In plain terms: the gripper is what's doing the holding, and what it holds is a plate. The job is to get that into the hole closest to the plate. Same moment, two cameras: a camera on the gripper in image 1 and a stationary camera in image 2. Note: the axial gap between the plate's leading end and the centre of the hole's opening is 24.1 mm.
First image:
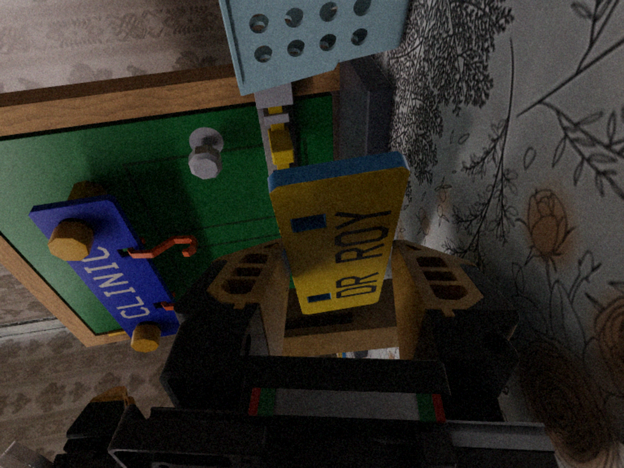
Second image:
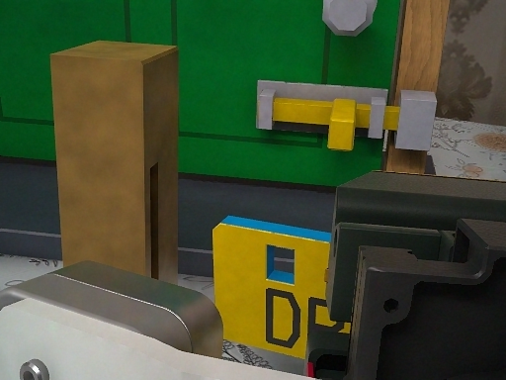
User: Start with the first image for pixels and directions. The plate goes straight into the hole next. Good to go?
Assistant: Not yet. Tilt the plate's rear end 12 degrees away from the camera, pivoting on its leading end. Turn it 3 degrees clockwise, as seen from its rear end. Shift the plate 14.2 mm left and 2.4 mm away from the camera. Then slide it straight in.

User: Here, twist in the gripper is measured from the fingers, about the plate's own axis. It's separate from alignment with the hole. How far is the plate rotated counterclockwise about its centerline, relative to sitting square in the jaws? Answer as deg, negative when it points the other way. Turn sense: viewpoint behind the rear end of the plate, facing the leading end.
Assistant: +11

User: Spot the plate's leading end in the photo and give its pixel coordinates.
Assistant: [339, 303]

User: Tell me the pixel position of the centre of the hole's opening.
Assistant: [317, 320]

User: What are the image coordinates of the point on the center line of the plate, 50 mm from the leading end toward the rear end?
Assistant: [339, 268]

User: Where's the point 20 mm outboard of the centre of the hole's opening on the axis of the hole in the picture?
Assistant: [316, 304]

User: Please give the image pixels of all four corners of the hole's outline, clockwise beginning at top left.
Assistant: [281, 319], [351, 311], [353, 322], [282, 330]

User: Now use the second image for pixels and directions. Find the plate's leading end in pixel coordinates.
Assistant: [218, 277]

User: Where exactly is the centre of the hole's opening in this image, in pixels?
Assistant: [154, 227]

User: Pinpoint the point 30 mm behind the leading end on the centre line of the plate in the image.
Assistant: [300, 294]

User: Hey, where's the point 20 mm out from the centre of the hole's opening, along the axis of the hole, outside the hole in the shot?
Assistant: [210, 234]

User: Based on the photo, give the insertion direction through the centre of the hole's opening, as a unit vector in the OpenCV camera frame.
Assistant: [-0.98, -0.11, 0.17]

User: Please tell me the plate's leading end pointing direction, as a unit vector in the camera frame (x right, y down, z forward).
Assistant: [-0.92, -0.14, 0.36]

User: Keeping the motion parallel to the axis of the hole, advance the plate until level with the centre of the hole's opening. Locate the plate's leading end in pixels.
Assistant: [151, 268]

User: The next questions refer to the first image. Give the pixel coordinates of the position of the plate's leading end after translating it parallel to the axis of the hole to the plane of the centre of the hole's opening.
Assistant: [339, 323]

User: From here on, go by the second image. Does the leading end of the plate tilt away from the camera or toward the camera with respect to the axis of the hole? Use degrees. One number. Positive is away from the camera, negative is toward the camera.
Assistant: +11
